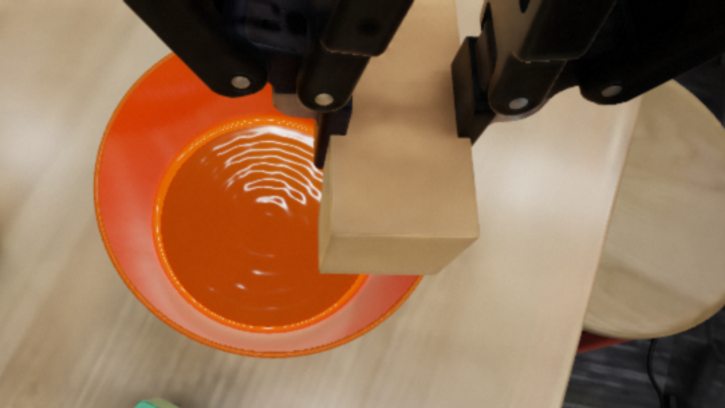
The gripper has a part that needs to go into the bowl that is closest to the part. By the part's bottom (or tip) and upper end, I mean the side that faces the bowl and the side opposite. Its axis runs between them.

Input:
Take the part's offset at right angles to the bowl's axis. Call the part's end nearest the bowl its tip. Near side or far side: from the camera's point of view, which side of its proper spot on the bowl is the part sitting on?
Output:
Far side

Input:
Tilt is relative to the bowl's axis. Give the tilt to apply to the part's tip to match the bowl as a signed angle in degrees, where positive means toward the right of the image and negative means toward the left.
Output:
-3°

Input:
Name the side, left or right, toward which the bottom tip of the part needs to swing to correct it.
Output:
left

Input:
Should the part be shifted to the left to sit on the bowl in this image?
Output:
Yes
